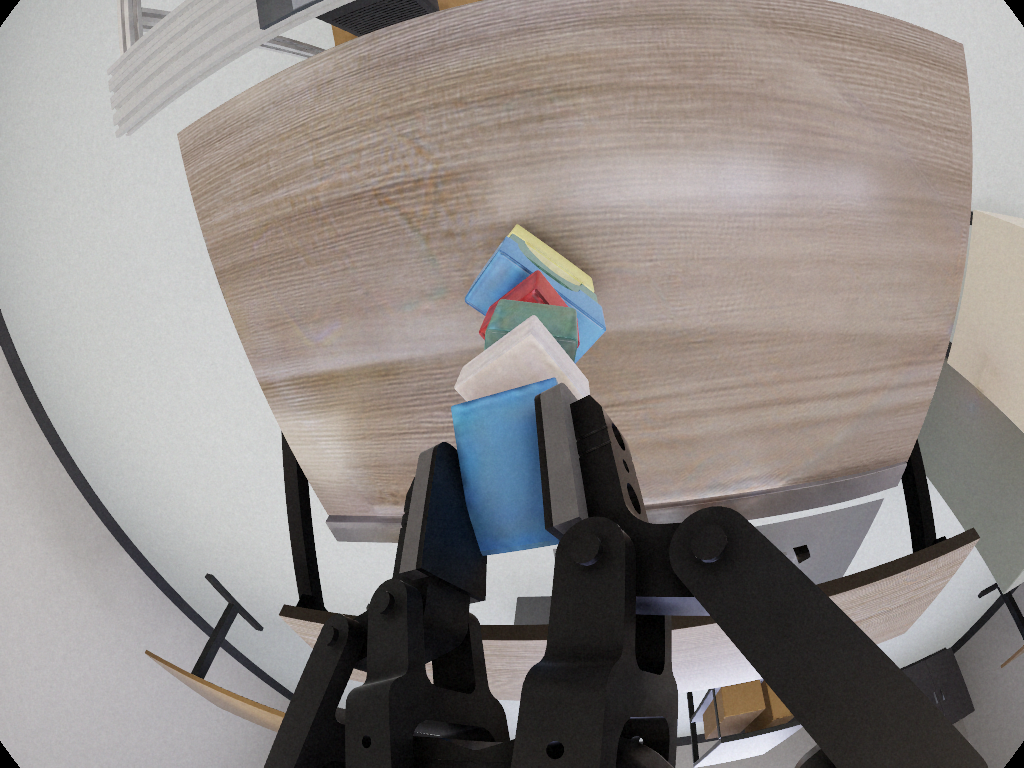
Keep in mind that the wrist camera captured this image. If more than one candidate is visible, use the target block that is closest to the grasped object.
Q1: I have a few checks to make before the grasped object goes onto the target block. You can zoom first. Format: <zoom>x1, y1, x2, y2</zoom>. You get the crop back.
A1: <zoom>360, 190, 690, 520</zoom>
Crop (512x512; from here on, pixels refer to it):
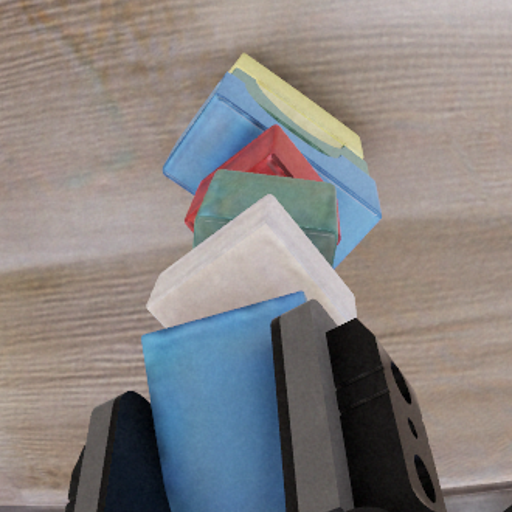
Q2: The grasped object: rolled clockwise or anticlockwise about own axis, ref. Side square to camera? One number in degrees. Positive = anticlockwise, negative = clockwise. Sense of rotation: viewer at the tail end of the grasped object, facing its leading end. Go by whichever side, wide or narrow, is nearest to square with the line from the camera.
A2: 27
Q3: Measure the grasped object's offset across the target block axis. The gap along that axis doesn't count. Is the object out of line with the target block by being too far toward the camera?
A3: No
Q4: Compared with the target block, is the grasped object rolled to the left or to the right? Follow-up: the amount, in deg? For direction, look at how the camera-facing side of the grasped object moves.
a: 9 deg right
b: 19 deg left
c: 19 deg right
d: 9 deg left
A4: c
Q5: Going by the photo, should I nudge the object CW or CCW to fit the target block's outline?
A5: Nudge it 19° CCW.
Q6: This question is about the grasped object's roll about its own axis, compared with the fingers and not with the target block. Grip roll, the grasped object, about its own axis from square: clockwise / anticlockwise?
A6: clockwise
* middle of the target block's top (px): (250, 321)
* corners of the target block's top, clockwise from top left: (141, 309), (265, 219), (360, 332), (237, 405)
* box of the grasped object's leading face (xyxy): [141, 287, 352, 450]
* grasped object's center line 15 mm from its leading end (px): (241, 434)
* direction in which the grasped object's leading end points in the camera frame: [0.10, -0.51, 0.86]
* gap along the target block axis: 13 mm
